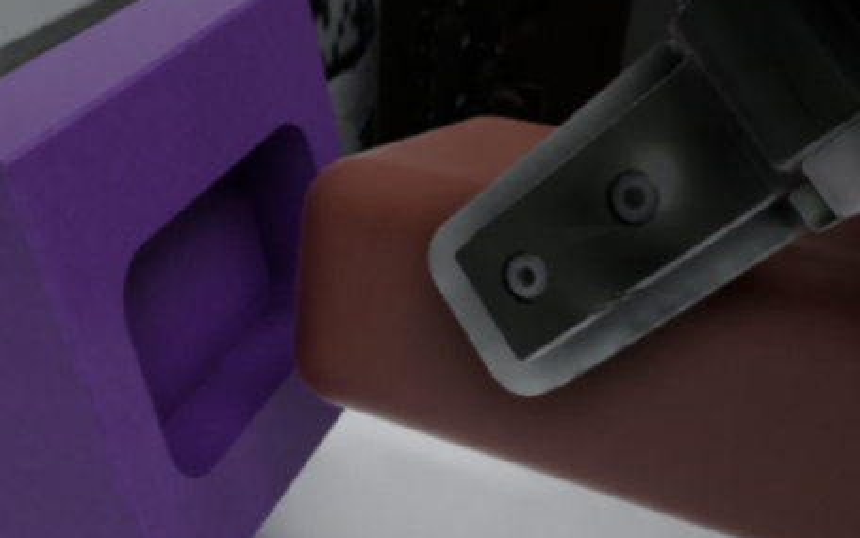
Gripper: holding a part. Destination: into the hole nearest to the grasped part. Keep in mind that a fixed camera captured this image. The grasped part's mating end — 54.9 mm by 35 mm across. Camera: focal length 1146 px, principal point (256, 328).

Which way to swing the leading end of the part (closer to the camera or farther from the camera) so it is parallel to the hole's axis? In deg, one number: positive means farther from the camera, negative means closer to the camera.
-2
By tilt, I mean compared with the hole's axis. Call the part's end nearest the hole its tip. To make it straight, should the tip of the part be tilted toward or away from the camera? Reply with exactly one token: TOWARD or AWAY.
TOWARD
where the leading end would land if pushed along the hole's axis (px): (291, 240)
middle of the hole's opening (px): (247, 290)
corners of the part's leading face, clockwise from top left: (294, 176), (456, 126), (436, 288), (280, 372)
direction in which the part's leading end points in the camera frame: [-0.82, -0.26, 0.52]
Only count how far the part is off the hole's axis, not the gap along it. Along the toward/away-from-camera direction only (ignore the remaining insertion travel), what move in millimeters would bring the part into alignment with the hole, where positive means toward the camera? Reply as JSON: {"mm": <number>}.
{"mm": 13.3}
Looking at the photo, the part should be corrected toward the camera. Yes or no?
Yes
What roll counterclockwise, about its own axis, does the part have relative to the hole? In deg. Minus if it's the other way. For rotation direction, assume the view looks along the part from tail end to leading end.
-14
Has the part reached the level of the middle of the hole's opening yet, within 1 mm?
no
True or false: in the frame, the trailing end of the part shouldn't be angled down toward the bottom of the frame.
True
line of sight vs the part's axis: 63°
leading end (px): (375, 239)
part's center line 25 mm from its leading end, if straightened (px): (536, 239)
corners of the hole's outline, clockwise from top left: (108, 272), (301, 107), (347, 303), (185, 502)
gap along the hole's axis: 14.5 mm
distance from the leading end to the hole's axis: 15.4 mm
